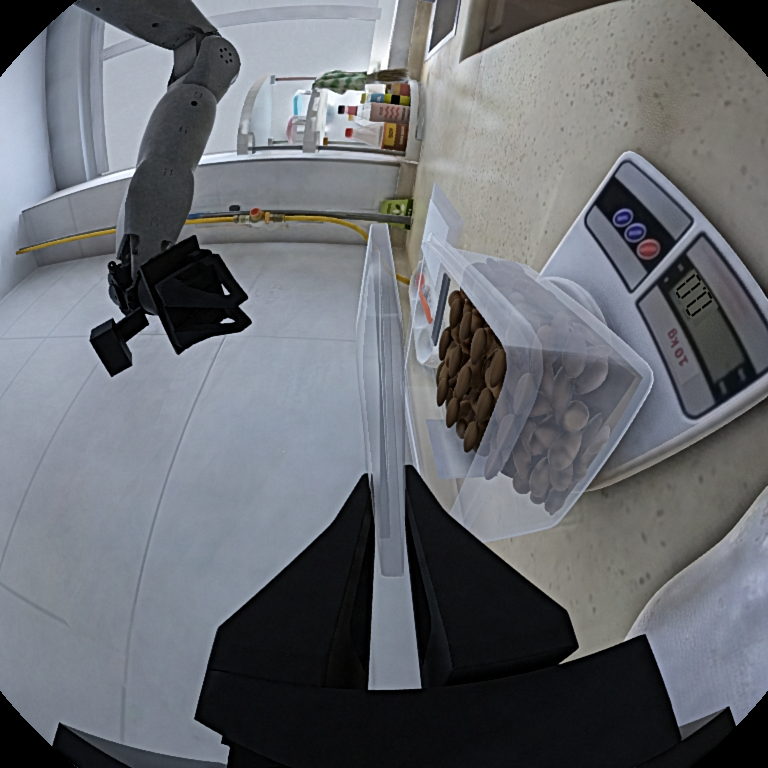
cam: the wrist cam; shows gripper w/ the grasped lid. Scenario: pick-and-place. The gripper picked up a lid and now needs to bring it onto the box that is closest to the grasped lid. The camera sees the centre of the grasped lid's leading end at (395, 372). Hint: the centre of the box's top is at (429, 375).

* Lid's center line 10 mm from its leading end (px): (375, 373)

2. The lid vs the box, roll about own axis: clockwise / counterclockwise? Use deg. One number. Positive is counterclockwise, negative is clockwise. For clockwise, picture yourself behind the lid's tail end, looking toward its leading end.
0
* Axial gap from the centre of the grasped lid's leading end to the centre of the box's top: 21.1 mm
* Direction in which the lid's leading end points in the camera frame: [1.00, -0.04, -0.01]
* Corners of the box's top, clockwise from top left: (423, 236), (518, 357), (429, 561), (399, 380)

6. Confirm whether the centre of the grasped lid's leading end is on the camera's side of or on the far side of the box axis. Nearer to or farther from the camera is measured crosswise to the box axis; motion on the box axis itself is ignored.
Camera's side

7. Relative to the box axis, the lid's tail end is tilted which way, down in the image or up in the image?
Down

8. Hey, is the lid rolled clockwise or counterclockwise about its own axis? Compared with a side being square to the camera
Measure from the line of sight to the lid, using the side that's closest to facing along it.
Clockwise

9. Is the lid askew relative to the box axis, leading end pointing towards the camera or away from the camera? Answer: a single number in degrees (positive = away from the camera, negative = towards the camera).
-7

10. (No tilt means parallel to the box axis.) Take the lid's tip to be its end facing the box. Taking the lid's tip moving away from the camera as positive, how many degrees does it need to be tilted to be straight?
7°
